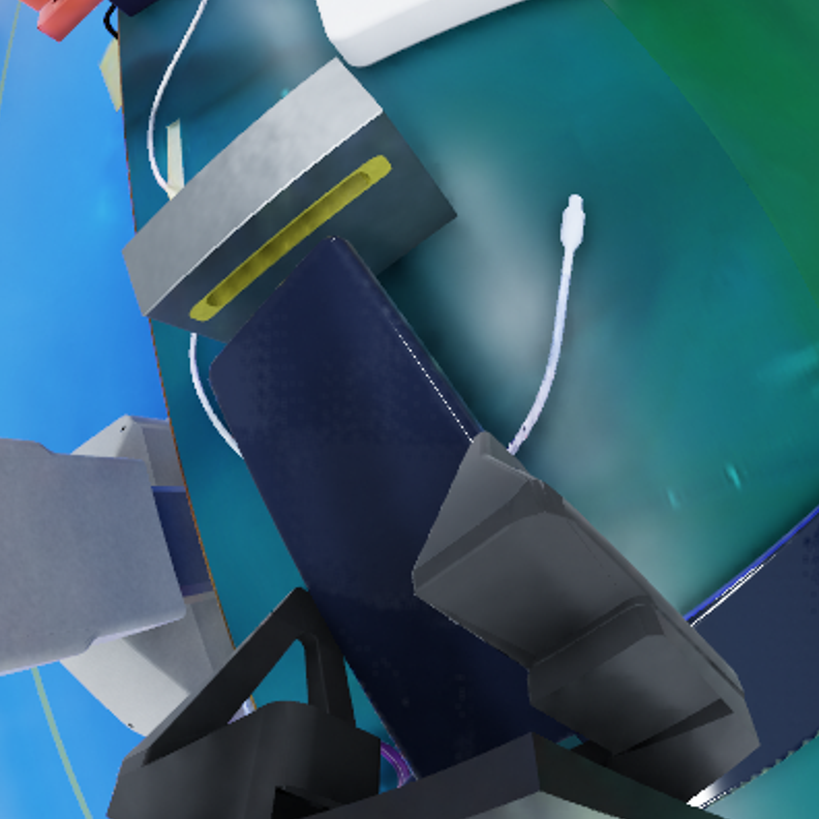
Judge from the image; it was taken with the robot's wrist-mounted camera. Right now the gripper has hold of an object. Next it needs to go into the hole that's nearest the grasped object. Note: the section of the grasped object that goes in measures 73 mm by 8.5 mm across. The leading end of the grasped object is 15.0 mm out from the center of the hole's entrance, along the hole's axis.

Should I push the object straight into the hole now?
Not yet. Swing the object's rear end 2° left and 6° to the far side, pivoting on its leading end. Twist it 7° clockwise, as seen from its rear end. Shift the object 15.2 mm right and 8.8 mm to the near side. Then push it straight in.
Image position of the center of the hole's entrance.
[284, 241]
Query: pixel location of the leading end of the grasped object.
[268, 305]
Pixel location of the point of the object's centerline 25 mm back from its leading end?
[297, 356]
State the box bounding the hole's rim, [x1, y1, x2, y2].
[207, 172, 369, 305]
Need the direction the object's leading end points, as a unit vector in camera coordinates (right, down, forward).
[-0.49, -0.78, 0.39]
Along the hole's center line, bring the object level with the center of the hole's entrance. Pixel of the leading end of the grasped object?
[253, 274]
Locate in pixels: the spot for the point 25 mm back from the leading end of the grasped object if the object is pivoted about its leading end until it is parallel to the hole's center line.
[296, 361]
